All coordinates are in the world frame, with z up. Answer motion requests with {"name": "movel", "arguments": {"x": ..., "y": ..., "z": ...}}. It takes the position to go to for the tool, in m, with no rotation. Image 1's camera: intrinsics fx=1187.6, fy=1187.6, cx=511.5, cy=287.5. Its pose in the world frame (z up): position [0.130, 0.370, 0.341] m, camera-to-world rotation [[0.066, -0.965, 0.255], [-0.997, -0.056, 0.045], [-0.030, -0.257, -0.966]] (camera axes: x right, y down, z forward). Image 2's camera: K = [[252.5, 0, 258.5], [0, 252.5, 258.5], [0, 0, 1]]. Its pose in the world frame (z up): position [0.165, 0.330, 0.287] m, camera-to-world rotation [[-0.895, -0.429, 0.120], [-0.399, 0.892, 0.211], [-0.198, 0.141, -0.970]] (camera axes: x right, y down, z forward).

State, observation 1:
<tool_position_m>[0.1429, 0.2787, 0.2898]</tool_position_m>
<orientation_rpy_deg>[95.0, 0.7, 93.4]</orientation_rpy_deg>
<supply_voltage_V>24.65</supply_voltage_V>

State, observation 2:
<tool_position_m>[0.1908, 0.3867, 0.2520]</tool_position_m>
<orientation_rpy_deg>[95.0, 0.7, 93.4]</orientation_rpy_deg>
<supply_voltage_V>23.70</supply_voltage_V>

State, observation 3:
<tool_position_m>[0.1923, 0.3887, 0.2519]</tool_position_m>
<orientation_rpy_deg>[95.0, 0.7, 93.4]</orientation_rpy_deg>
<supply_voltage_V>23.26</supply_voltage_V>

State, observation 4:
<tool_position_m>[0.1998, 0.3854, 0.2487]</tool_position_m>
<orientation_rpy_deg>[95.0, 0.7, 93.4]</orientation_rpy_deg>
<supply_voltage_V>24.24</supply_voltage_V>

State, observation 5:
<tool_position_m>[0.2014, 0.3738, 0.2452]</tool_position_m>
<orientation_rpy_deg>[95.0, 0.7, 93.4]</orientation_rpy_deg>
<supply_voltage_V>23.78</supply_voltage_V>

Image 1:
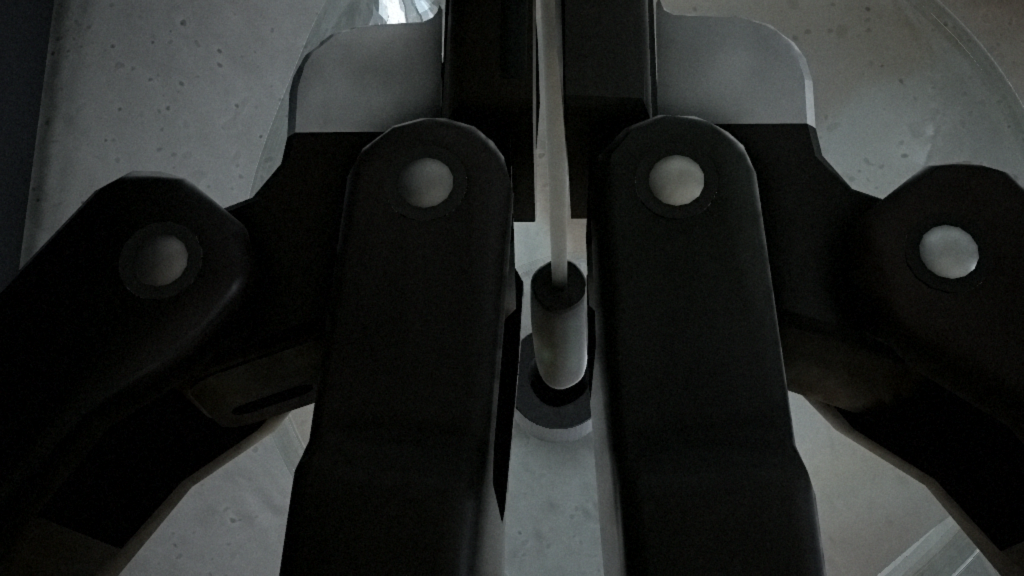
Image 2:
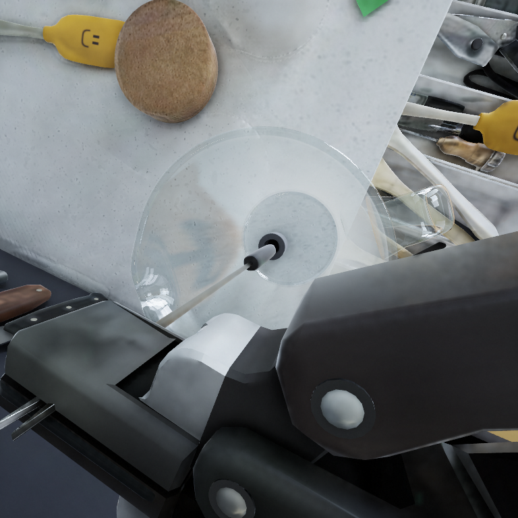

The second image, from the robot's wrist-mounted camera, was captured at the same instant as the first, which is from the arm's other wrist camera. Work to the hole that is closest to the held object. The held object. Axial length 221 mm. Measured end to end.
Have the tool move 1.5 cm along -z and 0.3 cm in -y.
{"name": "movel", "arguments": {"x": 0.2014, "y": 0.3708, "z": 0.2302}}
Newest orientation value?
[95.0, 0.7, 93.4]
